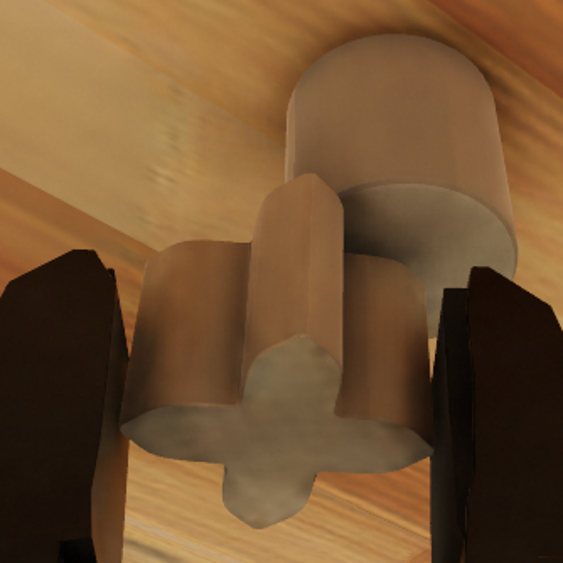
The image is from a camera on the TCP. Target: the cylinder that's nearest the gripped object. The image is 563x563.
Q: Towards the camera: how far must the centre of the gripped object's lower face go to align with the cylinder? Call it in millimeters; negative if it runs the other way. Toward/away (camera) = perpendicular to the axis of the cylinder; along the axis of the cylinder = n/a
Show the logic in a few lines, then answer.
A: Leading end at [287, 275], cylinder at [401, 268]
Gap along the axis ≈ 2.2 mm
Pushed straight on, it lands at [287, 262]
Its miss has a component of 9.5 px nearer to the camera
Scale that way ≈ 5.77 px/mm
Offset = 9.5 / 5.77 = 1.6 mm
=> -1.6
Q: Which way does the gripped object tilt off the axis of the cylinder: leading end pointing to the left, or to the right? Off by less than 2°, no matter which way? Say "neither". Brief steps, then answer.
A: Leading end at [287, 275]
20 mm back along its center line: [280, 407]
If it were straight, that would be at [284, 408]
The difference has a component of 3.6 px to the left
At about 9.3 px/mm, that's 3.6 / 9.3 = 0.4 mm
Its rear end leans asin(0.4 / 20) = 1° that way, so its leading end points to the right
=> neither
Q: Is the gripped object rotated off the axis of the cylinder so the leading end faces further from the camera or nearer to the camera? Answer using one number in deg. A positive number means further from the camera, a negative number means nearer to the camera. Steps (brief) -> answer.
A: If it were straight, the gripped object would be seen about 46° from end-on
It's seen about 46° from end-on
Its rear end leans 46 - 46 = 0°
=> 0
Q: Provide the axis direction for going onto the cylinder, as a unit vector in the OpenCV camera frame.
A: [-0.06, -0.67, 0.74]
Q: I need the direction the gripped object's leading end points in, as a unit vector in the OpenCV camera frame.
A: [-0.04, -0.67, 0.75]
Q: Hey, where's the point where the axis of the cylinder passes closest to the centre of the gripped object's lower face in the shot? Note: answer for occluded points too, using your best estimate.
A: [402, 281]
